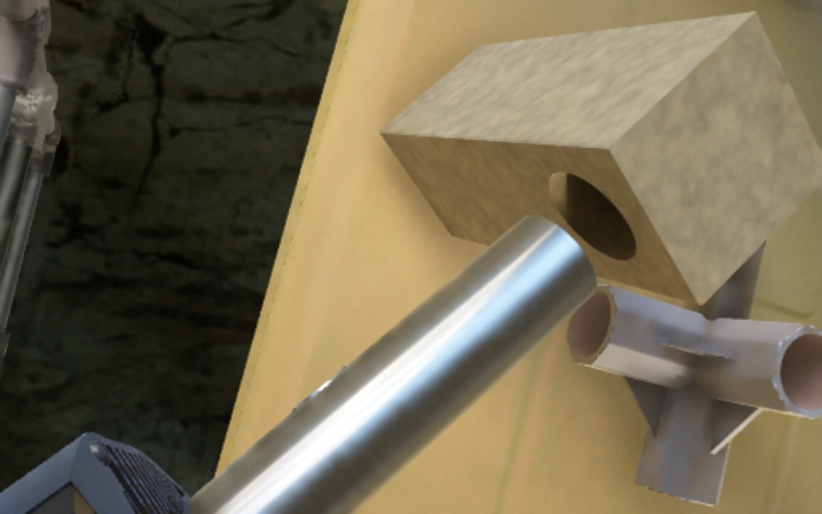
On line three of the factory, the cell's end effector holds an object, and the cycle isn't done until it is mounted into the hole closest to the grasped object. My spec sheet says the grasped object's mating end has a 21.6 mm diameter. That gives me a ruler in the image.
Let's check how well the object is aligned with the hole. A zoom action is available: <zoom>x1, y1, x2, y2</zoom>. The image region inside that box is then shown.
<zoom>290, 64, 740, 514</zoom>
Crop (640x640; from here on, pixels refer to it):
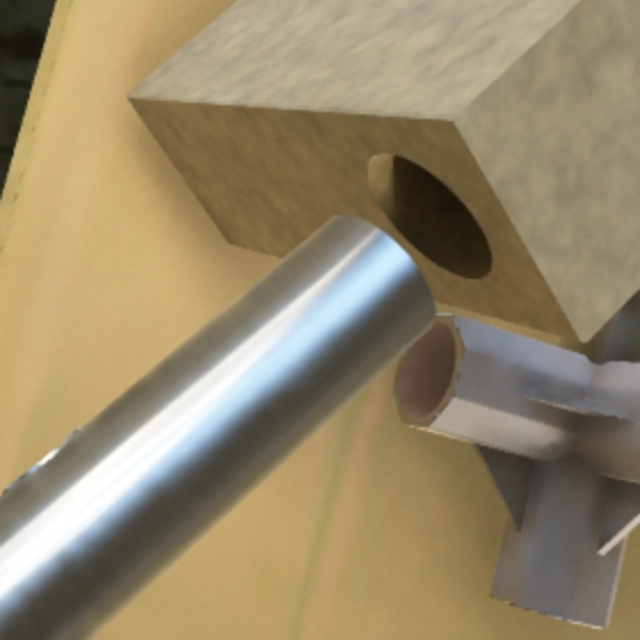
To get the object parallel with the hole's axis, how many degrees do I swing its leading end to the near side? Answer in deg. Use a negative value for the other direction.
+6
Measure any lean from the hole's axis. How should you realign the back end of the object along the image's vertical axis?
Tilt it down
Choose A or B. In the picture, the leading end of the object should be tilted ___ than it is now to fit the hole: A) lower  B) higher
B
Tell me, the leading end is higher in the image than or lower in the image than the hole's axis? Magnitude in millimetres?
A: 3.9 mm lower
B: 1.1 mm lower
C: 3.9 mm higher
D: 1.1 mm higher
B
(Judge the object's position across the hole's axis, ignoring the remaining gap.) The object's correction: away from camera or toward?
Away from the camera.
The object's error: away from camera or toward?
Toward the camera.
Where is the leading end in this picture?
[380, 272]
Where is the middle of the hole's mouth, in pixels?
[428, 217]
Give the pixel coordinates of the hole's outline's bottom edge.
[486, 276]
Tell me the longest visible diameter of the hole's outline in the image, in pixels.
164 px
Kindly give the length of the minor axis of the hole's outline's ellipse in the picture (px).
66 px
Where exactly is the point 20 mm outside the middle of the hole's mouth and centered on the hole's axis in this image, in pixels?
[336, 303]
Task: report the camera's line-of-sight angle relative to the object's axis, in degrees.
64 deg
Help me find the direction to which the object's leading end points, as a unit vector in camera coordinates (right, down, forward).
[0.73, -0.60, 0.32]
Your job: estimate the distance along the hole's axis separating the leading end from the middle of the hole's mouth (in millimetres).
12.7 mm
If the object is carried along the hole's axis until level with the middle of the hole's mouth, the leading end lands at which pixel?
[438, 217]
